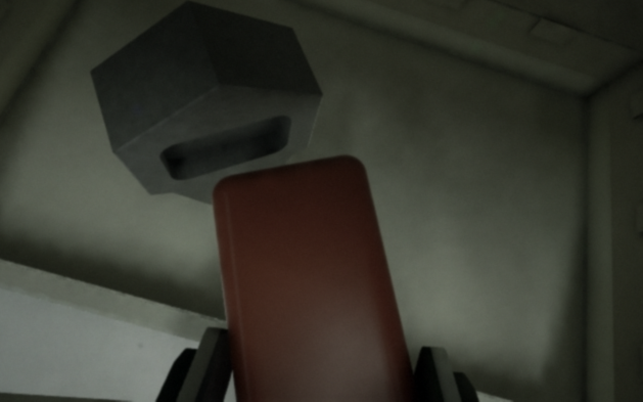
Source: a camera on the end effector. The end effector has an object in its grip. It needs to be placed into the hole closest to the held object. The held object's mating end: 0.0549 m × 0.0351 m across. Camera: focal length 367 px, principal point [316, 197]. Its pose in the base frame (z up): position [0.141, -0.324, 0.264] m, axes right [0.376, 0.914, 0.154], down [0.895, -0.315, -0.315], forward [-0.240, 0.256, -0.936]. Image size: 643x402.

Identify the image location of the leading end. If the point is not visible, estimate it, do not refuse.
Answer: [288, 173]
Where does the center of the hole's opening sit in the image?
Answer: [230, 149]
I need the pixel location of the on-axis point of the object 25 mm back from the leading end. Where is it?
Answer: [300, 238]
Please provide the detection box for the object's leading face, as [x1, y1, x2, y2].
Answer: [215, 148, 353, 194]
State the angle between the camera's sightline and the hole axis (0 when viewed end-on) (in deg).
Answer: 65°
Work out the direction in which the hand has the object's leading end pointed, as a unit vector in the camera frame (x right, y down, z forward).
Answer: [-0.19, -0.95, 0.24]
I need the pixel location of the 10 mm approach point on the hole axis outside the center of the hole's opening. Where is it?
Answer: [237, 169]
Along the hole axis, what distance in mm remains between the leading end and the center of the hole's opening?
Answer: 26.2 mm
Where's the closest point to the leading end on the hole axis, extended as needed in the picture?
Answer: [250, 203]
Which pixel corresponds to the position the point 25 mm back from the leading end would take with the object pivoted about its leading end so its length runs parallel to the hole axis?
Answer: [313, 234]
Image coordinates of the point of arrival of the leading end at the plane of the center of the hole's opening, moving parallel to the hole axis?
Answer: [265, 115]
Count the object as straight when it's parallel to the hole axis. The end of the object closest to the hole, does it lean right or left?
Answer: It leans right.
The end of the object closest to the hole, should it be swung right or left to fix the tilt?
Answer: It should be swung left.
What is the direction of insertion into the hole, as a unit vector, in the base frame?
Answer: [-1.00, 0.00, 0.00]
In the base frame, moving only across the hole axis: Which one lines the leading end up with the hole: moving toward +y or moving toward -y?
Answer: -y
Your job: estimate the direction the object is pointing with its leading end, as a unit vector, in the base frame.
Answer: [-0.98, 0.19, 0.05]
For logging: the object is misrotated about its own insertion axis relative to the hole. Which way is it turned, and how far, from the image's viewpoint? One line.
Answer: counterclockwise 11 degrees
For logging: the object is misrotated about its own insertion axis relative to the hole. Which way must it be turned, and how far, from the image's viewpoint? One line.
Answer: clockwise 11 degrees
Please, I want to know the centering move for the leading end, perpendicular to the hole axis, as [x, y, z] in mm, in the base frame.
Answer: [0.0, -15.6, -20.8]
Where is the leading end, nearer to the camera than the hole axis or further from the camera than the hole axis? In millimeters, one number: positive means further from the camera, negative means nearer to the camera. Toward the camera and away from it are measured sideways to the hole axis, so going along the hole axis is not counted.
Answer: -18.2
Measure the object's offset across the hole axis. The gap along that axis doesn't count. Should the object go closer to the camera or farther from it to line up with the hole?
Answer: Farther
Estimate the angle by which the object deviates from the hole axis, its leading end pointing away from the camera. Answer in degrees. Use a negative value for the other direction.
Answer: -1
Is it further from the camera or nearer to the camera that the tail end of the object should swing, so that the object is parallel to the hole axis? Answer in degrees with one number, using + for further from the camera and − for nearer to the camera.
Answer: -1
